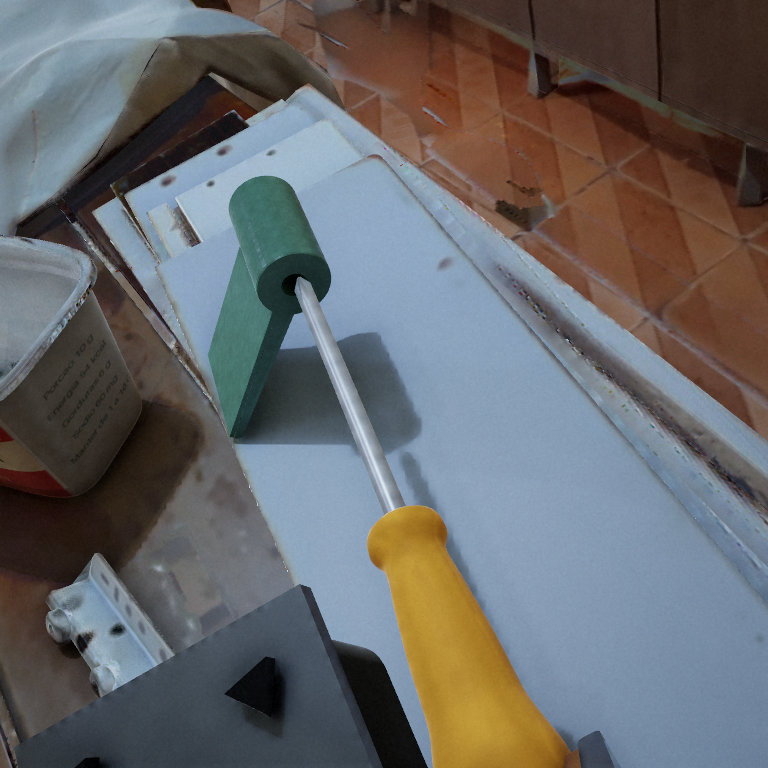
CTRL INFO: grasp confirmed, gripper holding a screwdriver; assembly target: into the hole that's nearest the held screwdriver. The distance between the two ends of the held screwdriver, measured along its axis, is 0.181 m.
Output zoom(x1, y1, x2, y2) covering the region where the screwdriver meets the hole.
zoom(240, 200, 370, 330)
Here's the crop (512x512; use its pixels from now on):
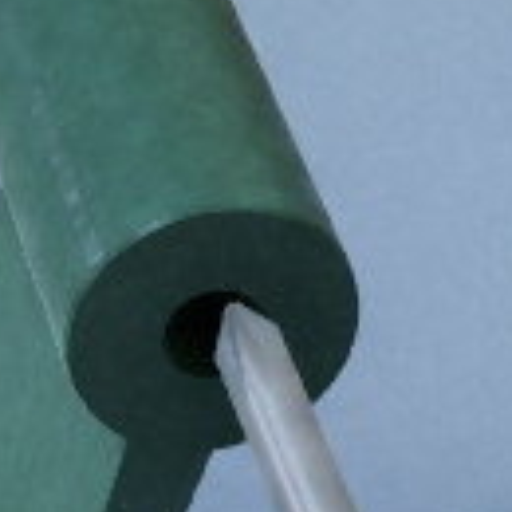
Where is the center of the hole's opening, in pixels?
[215, 334]
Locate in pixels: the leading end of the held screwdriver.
[230, 304]
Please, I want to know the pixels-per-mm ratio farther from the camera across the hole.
10.9
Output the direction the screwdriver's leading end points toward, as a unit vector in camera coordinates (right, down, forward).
[-0.31, -0.66, 0.68]
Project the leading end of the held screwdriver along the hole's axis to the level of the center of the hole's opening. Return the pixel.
[218, 274]
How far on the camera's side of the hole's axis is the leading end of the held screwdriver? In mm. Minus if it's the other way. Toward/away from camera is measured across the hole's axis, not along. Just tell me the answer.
5
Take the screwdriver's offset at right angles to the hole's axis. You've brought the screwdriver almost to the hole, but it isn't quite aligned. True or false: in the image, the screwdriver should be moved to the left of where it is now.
True
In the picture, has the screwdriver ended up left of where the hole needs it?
No
